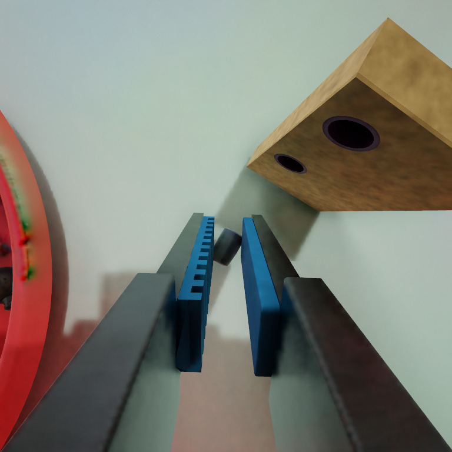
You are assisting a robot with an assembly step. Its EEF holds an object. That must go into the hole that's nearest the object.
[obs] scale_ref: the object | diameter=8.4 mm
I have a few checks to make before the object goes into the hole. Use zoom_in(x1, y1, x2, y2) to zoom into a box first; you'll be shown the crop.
zoom_in(190, 130, 370, 310)
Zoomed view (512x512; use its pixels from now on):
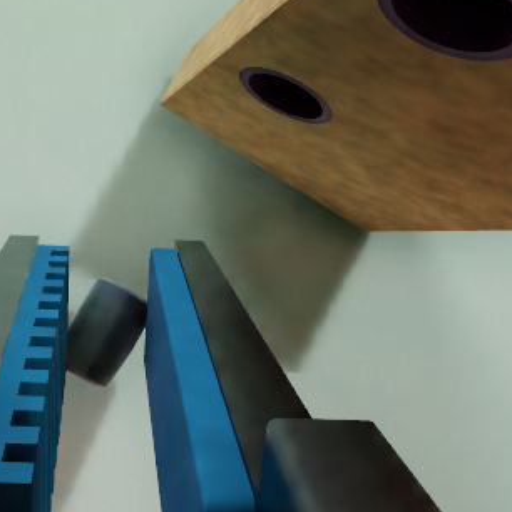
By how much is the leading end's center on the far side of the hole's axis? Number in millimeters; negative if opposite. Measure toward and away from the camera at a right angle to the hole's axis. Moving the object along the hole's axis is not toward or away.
6
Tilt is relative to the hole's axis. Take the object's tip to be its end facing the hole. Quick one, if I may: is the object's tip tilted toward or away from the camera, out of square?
Away
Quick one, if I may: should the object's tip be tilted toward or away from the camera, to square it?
Toward
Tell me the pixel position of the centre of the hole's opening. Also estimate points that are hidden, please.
(284, 96)
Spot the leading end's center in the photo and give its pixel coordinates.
(126, 291)
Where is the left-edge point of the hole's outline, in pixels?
(248, 77)
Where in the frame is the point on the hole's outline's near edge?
(293, 82)
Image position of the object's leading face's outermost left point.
(98, 275)
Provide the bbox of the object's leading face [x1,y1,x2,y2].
[98, 274, 156, 308]
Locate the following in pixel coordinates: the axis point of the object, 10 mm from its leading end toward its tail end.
(87, 359)
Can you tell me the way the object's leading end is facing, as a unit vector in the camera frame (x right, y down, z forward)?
[0.50, -0.85, 0.14]
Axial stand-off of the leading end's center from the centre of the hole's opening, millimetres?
30 mm
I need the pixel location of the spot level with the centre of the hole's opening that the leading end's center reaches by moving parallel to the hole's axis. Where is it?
(238, 91)
